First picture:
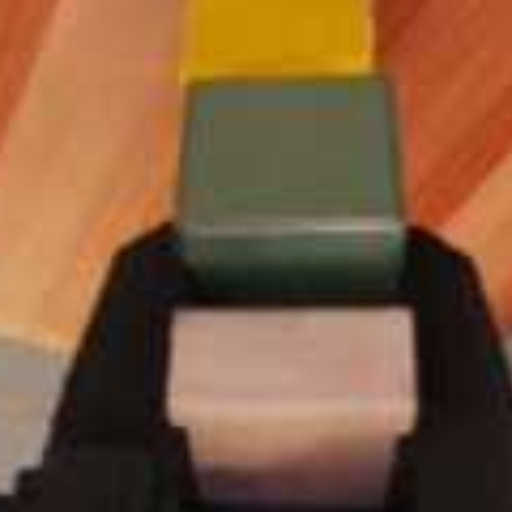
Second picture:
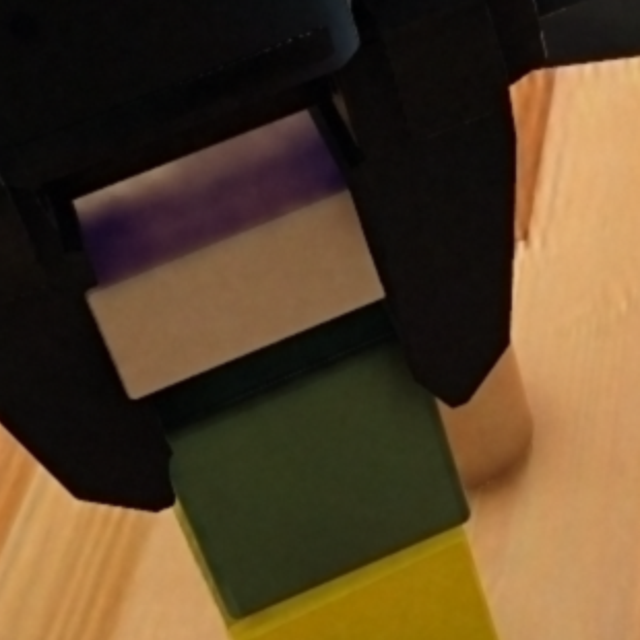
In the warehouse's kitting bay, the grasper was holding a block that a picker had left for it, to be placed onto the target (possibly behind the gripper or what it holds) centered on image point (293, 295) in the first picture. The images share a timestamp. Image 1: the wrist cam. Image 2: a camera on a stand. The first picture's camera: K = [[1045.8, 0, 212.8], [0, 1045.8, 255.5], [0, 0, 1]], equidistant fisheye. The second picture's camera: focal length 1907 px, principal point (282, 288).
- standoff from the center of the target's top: 8.5 mm
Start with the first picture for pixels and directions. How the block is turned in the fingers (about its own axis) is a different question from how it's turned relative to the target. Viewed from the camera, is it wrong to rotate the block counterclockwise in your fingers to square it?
Yes
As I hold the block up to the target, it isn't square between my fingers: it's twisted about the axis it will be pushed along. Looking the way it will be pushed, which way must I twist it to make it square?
Clockwise
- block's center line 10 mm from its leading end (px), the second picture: (207, 197)
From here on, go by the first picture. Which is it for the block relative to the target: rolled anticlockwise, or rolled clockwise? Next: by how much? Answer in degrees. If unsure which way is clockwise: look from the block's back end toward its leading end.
clockwise, 1°
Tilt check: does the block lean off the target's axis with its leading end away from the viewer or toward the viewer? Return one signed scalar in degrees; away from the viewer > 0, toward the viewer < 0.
-1
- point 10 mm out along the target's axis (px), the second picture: (219, 238)
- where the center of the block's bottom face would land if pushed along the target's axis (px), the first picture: (295, 315)
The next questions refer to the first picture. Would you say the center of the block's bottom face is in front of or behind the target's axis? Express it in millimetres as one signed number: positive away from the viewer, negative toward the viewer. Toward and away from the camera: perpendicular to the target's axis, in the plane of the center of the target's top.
4.7
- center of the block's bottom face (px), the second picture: (235, 271)
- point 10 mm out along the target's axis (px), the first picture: (292, 356)
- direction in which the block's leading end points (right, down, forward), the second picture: [0.28, 0.75, 0.59]
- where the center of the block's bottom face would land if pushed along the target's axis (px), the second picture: (258, 331)
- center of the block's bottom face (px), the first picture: (294, 366)
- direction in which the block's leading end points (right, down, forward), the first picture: [0.06, -0.79, 0.60]
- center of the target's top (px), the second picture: (246, 309)
